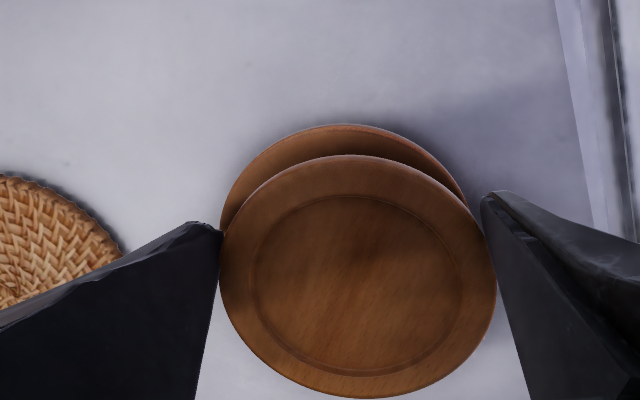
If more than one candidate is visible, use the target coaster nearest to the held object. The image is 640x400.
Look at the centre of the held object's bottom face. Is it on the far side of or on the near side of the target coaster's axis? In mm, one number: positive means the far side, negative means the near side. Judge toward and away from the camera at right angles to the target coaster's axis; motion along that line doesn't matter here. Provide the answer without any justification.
+5.3
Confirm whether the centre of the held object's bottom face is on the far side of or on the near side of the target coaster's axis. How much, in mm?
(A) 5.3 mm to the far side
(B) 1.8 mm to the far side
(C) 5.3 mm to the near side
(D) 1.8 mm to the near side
A
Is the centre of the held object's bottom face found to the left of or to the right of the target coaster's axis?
Right
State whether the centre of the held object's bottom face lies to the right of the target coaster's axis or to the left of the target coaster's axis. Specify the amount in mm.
Right, 5.2 mm
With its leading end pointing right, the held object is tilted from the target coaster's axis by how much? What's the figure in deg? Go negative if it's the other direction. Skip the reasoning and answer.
-1
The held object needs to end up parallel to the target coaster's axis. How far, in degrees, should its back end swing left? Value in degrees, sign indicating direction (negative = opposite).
+1
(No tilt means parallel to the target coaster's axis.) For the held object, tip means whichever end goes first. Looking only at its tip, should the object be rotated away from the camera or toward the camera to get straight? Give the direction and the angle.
Away from the camera, 2°
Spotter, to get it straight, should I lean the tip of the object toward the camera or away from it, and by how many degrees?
Away from the camera, 2°
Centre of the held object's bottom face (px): (353, 281)
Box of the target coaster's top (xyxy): [217, 128, 475, 360]
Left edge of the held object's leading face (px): (223, 259)
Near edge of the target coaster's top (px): (363, 128)
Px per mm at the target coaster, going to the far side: 2.5
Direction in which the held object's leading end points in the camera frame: [0.13, -0.39, 0.91]
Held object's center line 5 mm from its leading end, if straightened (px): (352, 289)
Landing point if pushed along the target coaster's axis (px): (355, 271)
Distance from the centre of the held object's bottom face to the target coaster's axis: 7.4 mm
